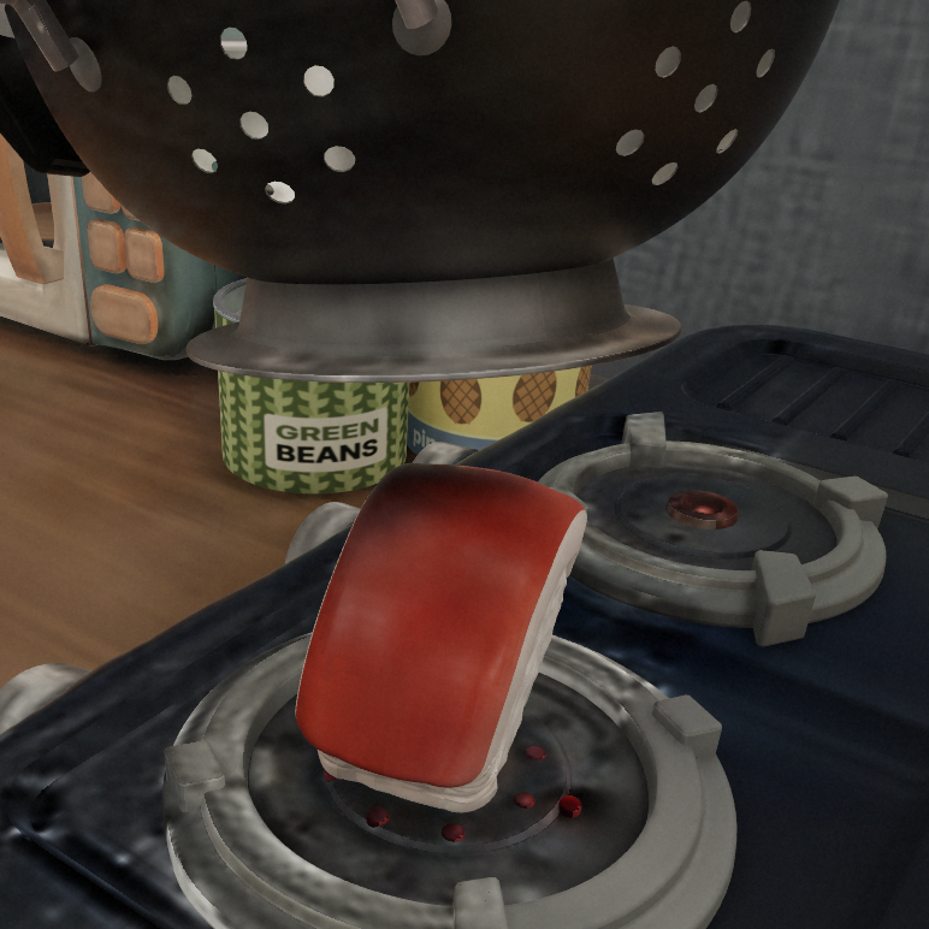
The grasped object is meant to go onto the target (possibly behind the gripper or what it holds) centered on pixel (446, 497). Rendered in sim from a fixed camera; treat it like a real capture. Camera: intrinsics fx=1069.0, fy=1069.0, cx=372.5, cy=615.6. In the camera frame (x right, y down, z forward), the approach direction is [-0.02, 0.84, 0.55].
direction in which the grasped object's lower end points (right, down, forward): [0.06, 0.92, 0.38]
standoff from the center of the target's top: 21 mm

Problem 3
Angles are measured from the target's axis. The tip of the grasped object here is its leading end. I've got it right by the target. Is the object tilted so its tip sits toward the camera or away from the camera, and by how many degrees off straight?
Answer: Tip toward the camera, 10.2°

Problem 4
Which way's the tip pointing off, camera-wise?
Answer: Toward the camera.
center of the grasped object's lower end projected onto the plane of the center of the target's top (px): (422,488)

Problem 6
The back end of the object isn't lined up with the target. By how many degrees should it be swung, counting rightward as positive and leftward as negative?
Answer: +5.1°
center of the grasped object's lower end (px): (430,337)

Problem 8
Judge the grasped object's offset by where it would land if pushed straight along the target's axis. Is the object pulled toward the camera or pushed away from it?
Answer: pushed

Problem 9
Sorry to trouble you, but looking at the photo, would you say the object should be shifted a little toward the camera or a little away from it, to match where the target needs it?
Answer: toward
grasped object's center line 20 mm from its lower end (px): (424,164)
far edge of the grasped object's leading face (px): (437,308)
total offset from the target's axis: 4 mm
